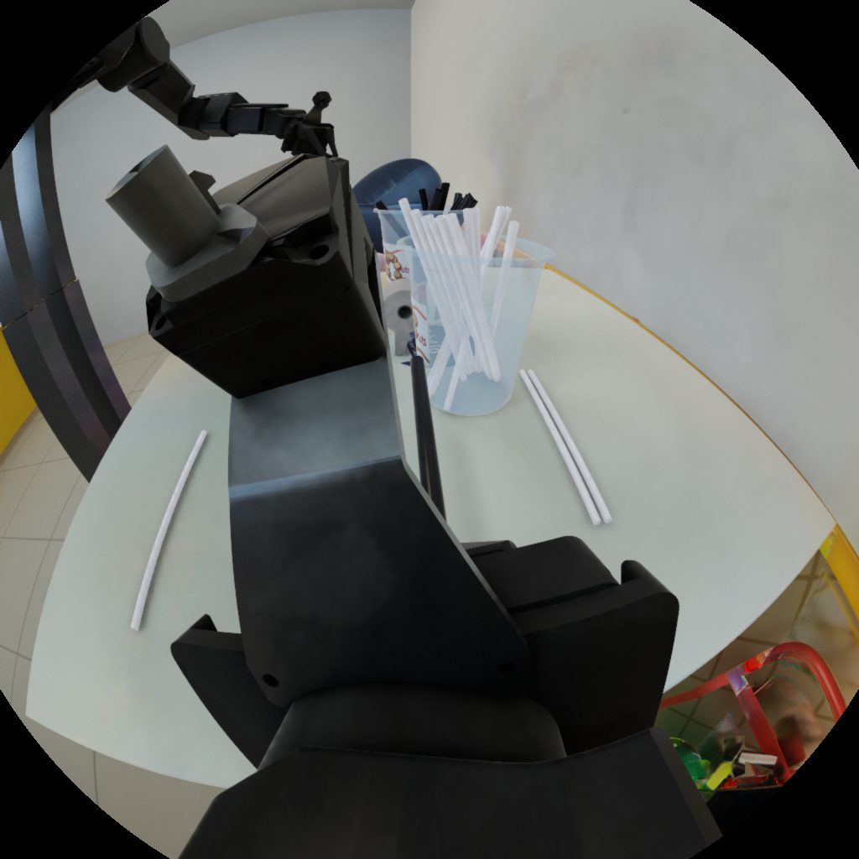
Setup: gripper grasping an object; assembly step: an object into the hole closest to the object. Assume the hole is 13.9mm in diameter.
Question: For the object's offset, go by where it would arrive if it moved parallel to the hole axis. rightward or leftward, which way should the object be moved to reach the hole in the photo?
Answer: leftward
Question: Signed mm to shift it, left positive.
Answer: 5.9 mm
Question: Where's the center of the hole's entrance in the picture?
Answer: (404, 312)
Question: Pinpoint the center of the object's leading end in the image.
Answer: (417, 361)
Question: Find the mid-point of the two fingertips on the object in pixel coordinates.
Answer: (439, 556)
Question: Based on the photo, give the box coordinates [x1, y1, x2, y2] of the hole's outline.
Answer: [398, 306, 411, 318]
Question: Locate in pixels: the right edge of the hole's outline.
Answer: (411, 311)
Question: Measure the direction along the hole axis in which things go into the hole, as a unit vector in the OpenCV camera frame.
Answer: [-0.10, -0.65, 0.75]
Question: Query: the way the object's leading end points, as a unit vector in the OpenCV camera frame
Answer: [-0.08, -0.65, 0.75]
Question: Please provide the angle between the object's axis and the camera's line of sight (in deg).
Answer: 30°
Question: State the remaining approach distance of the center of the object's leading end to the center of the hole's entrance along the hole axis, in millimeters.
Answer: Can't tell exactly at this size: probably 81 to 121 mm. A closer look would help.
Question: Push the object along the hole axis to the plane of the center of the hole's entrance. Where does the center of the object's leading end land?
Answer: (410, 311)
